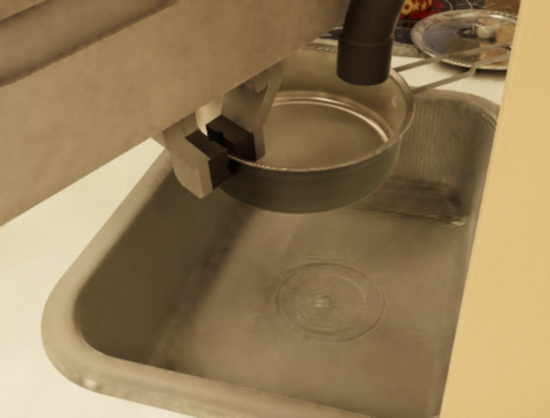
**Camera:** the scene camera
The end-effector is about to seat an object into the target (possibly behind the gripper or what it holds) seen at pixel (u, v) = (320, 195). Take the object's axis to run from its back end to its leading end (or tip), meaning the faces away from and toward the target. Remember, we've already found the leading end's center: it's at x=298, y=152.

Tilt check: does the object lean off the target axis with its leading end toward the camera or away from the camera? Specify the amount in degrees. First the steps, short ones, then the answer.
If it were straight, the object would be seen about 57° from end-on
It's seen about 52° from end-on
Its back end leans 57 - 52 = 5° toward the camera, so its leading end points away from the camera
Answer: away, 5°
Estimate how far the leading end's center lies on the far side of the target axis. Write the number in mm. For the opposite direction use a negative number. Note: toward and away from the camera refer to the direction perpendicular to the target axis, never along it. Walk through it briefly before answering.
Leading end at x=298, y=152, target at x=320, y=195
Gap along the axis ≈ 21.7 mm
Pushed straight in, it lands at x=299, y=191
Its miss has a component of 3.6 px away from the camera
Scale that way ≈ 1.26 px/mm
Offset = 3.6 / 1.26 = 2.9 mm
Answer: 2.9
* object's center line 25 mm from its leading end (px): x=298, y=106
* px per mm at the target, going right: 2.1
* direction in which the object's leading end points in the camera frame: [0.02, 0.73, 0.68]
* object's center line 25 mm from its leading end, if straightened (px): x=297, y=103
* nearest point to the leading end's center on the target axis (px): x=320, y=156
